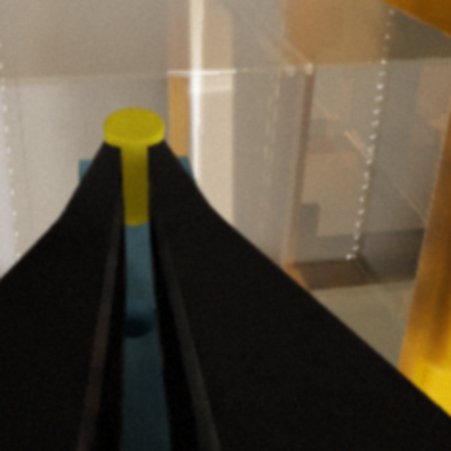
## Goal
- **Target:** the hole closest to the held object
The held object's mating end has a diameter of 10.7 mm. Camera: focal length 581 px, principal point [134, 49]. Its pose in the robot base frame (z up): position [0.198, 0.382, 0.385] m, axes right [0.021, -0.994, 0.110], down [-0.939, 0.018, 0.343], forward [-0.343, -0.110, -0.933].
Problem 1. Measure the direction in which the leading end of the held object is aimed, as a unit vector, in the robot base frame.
[-0.99, -0.03, -0.13]
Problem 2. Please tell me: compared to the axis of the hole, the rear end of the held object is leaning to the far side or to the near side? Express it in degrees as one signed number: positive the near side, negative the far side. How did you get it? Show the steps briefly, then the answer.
If it were straight, the held object would be seen about 54° from end-on
It's seen about 46° from end-on
Its rear end leans 54 - 46 = 8° to the near side, so its leading end points to the far side
Answer: +8
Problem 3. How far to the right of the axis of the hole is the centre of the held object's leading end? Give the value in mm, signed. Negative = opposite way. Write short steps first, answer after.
Leading end at [133, 218], hole at [130, 316]
Gap along the axis ≈ 25.6 mm
Pushed straight in, it lands at [130, 315]
Its miss has a component of 0.1 px left
Scale that way ≈ 4.48 px/mm
Offset = 0.1 / 4.48 = 0.0 mm
Answer: 0.0
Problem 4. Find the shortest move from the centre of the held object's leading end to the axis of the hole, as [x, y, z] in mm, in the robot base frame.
[0.0, 0.0, 0.5]
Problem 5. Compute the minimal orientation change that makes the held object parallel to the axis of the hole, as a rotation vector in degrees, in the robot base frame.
[0, 8, -2]
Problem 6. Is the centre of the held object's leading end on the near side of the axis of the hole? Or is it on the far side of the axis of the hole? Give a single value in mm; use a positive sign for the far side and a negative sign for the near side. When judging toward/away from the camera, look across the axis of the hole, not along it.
+0.5
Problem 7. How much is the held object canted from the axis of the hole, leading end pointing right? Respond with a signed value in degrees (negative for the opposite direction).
+1
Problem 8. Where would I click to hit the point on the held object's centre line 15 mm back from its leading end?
[133, 161]
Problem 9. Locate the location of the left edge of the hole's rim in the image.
[104, 316]
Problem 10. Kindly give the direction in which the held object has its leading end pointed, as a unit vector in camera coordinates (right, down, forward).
[-0.01, 0.88, 0.47]
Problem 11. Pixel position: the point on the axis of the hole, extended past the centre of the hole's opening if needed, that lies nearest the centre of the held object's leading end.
[133, 220]
